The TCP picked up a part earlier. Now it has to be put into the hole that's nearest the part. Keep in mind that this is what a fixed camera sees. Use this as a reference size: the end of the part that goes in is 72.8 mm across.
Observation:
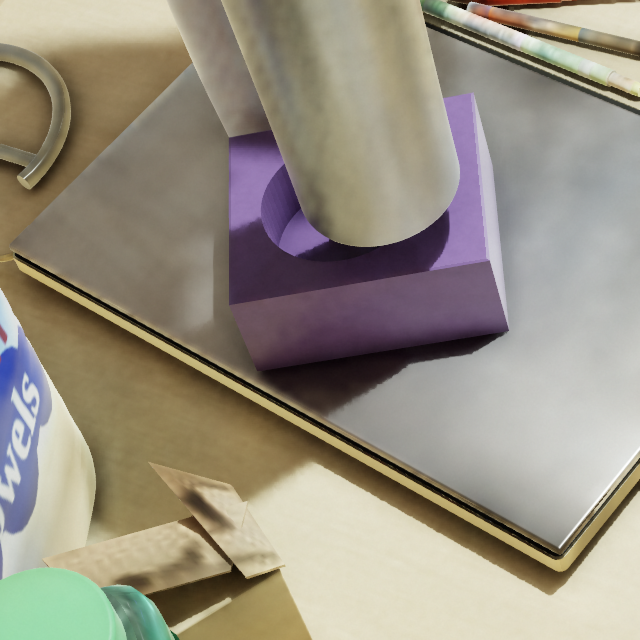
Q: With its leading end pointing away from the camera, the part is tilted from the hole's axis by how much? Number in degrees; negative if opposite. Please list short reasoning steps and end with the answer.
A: Leading end at (380, 186)
50 mm back along its center line: (356, 109)
If it were straight, that would be at (355, 109)
The difference has a component of 0.3 px further from the camera
At about 1.67 px/mm, that's 0.3 / 1.67 = 0.2 mm
Its top leans asin(0.2 / 50) = 0° that way
Final answer: 0
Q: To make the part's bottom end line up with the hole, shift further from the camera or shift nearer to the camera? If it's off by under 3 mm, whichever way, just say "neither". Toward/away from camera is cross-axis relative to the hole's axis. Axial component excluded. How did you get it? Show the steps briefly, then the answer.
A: Leading end at (380, 186), hole at (340, 197)
Gap along the axis ≈ 25.0 mm
Pushed straight in, it lands at (391, 222)
Its miss has a component of 40.2 px nearer to the camera
Scale that way ≈ 1.62 px/mm
Offset = 40.2 / 1.62 = 24.8 mm
Final answer: further
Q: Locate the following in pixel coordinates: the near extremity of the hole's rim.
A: (359, 256)
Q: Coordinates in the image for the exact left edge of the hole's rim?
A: (262, 223)
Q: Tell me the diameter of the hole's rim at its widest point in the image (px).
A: 164
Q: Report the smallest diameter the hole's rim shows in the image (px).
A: 120
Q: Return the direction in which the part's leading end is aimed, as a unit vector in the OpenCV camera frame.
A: [0.22, 0.61, 0.76]
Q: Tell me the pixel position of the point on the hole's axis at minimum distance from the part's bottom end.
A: (328, 161)
